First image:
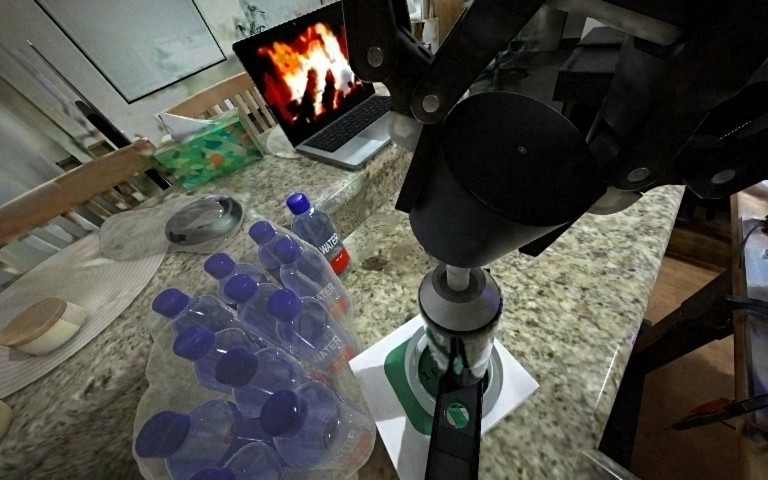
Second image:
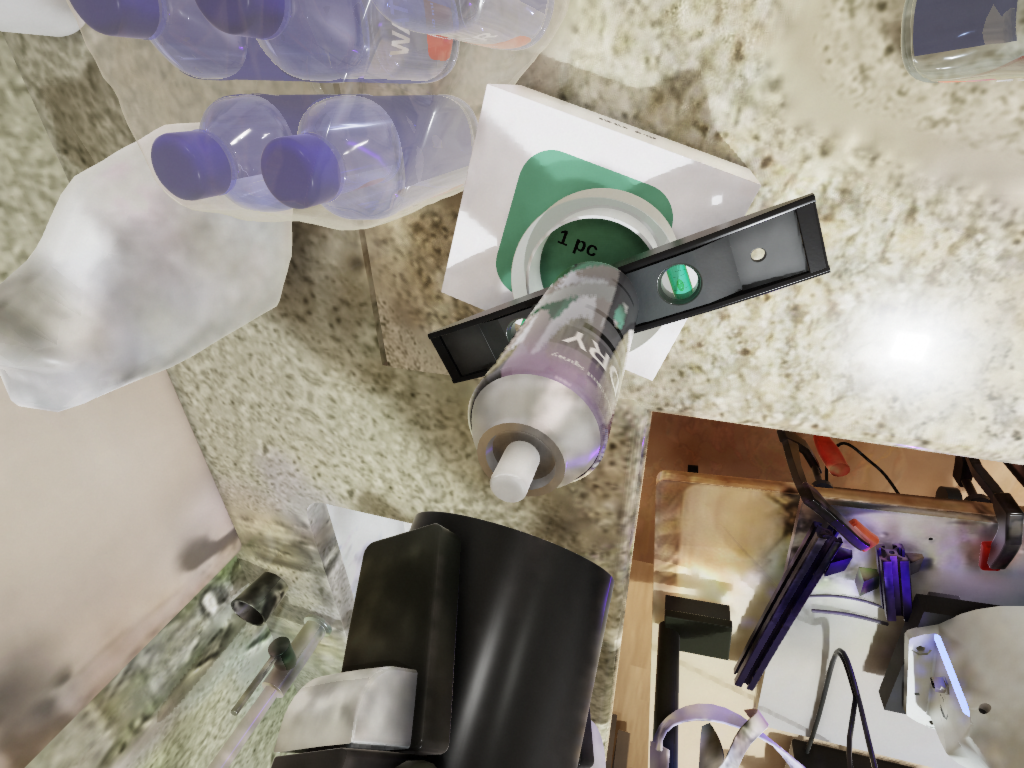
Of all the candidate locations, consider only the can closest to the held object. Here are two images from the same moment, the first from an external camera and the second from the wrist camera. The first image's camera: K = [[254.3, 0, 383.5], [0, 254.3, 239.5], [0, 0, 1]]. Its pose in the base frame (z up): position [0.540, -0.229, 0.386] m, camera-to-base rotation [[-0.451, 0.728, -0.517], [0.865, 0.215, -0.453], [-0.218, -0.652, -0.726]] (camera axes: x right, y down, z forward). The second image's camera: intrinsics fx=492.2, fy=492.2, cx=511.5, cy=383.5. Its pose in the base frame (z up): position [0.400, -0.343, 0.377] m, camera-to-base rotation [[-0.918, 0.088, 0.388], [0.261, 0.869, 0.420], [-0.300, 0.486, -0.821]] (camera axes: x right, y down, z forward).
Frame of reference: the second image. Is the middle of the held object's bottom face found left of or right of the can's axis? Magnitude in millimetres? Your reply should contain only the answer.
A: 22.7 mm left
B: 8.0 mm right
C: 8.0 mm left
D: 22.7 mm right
B
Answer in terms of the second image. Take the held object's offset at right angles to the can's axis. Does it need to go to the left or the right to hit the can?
left
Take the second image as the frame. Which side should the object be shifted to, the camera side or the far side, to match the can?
The far side, 7.2 mm.
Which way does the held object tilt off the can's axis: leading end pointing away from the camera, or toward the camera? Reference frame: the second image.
Toward
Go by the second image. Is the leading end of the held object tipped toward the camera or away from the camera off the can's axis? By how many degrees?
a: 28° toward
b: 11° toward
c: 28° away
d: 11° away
a
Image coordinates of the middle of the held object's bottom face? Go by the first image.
(460, 216)
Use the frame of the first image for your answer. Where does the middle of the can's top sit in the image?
(457, 265)
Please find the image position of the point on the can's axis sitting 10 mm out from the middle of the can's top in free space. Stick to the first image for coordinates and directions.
(457, 253)
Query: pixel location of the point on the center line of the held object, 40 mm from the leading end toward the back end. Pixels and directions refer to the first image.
(507, 165)
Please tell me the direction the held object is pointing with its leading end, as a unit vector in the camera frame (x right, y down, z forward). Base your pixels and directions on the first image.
[-0.12, 0.35, 0.93]
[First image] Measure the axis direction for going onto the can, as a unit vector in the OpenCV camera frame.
[0.22, 0.65, 0.73]
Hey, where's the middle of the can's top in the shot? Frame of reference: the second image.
(506, 489)
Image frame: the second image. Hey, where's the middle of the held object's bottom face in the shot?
(512, 550)
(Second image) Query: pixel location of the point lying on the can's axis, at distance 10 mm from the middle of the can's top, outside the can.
(496, 512)
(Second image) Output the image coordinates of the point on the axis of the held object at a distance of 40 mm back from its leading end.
(455, 736)
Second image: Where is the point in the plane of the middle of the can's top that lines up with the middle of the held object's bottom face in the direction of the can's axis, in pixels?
(538, 484)
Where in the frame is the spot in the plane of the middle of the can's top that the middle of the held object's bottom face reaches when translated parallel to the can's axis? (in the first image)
(460, 249)
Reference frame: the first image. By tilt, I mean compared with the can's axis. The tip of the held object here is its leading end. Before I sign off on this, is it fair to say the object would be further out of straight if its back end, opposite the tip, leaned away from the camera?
No
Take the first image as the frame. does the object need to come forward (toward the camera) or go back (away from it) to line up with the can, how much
forward, 10.6 mm
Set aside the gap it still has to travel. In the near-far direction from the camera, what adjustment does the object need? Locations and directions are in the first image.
Move it nearer the camera.
